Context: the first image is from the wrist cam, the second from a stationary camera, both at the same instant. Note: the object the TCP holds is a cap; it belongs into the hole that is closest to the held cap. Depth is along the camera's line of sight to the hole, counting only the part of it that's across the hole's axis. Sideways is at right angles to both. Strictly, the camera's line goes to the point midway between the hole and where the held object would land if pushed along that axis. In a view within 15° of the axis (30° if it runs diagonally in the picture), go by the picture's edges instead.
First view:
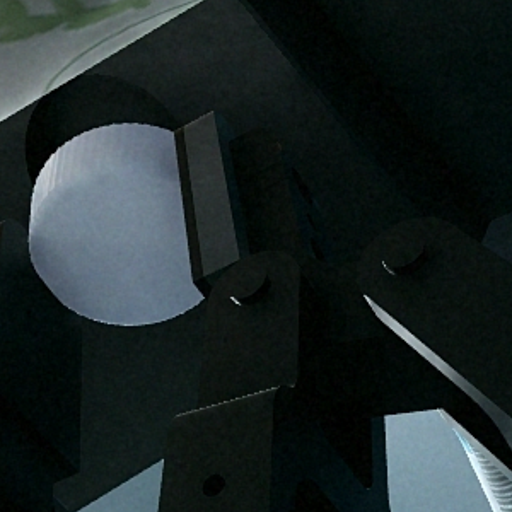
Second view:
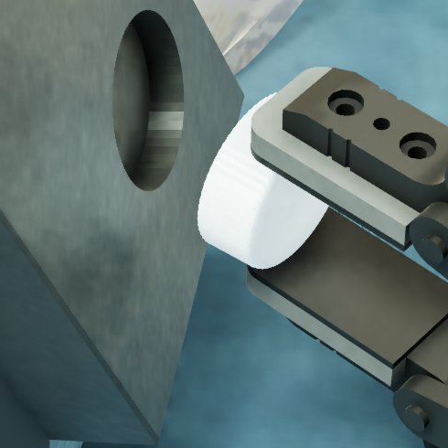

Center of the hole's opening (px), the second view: (149, 100)
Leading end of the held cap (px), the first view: (130, 207)
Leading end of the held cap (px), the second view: (248, 167)
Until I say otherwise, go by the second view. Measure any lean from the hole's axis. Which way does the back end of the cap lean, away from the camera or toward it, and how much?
Toward the camera, 5.3 degrees.
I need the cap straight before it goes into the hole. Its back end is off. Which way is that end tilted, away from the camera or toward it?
Toward the camera.
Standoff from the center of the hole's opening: 0.018 m
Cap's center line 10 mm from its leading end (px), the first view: (129, 244)
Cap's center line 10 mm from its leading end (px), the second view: (292, 192)
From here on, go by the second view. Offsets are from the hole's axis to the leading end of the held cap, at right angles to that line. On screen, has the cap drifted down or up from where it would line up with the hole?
Down
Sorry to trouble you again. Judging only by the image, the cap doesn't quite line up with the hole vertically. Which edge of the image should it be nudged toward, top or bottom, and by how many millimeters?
Top, 12 mm
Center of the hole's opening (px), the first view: (107, 166)
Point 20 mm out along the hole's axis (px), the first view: (54, 207)
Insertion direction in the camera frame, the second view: [-0.90, -0.02, 0.43]
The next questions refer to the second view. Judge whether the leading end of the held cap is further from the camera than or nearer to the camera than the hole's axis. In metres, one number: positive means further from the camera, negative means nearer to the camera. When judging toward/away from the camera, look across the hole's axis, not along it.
0.004
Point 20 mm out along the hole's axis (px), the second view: (249, 100)
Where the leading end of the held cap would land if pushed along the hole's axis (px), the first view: (174, 169)
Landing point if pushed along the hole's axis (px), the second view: (157, 167)
